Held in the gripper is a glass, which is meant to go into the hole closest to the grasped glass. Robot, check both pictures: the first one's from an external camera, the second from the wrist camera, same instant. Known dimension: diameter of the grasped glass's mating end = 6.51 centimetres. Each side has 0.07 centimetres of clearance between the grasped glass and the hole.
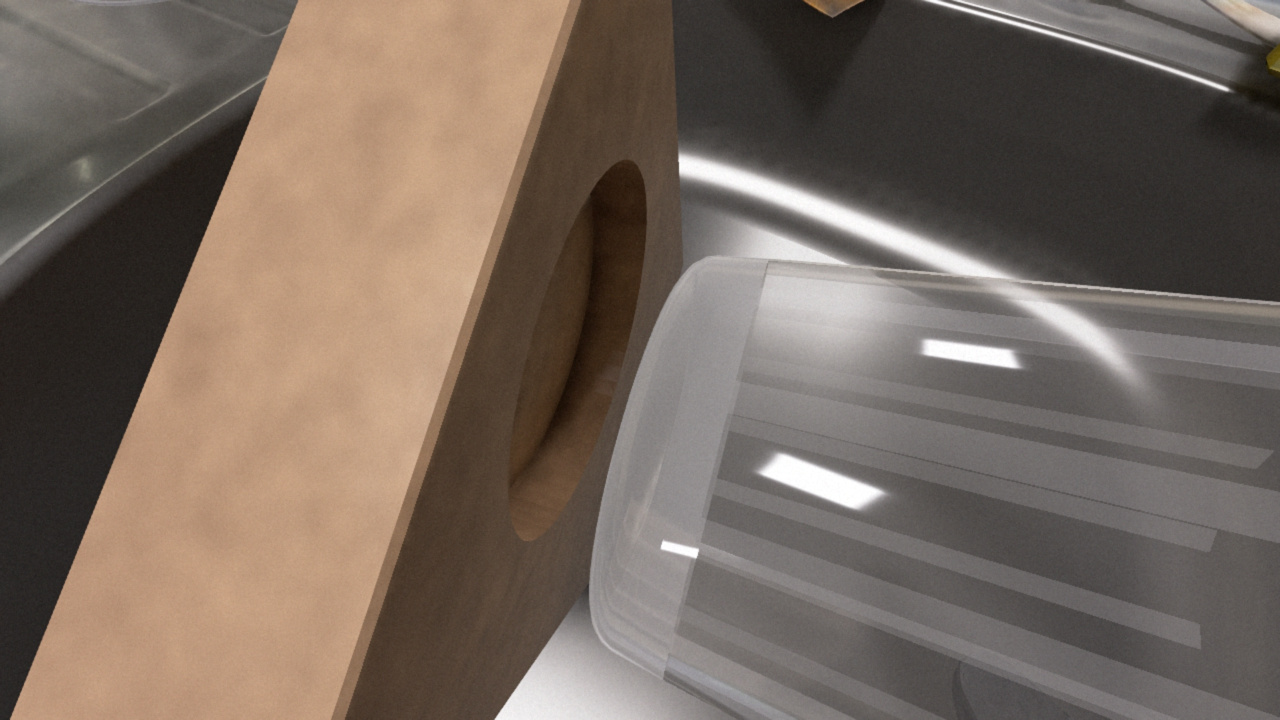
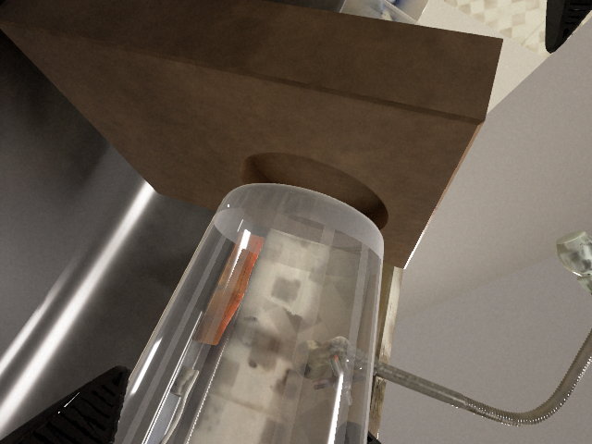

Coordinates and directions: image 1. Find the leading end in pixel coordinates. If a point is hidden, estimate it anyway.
(651, 438)
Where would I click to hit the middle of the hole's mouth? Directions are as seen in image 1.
(594, 353)
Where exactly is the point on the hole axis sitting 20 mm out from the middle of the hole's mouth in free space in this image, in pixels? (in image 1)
(701, 383)
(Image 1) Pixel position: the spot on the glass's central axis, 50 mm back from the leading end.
(973, 528)
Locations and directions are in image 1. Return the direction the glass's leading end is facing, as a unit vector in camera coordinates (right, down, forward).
[-0.95, -0.24, 0.21]
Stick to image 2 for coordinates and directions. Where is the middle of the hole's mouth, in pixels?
(311, 199)
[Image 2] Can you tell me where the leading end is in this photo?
(304, 219)
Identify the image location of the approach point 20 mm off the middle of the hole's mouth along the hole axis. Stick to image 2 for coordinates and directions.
(295, 240)
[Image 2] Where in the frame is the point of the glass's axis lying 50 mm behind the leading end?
(265, 350)
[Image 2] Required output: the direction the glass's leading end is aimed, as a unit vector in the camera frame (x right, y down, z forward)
[0.27, -0.90, 0.34]
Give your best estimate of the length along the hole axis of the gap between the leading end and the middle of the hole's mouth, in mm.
14.4 mm
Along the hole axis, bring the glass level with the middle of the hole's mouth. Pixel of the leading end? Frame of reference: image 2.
(316, 188)
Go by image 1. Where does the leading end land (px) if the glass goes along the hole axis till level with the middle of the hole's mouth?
(571, 414)
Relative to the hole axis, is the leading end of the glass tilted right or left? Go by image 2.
Left
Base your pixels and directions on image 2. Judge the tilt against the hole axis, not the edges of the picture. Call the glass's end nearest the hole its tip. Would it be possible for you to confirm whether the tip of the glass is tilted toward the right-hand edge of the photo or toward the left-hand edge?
It is tilted toward the left-hand edge.
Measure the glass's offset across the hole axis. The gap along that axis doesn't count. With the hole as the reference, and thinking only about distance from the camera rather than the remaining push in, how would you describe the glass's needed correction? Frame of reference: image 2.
Further from the camera
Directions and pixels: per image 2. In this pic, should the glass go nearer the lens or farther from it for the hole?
Farther
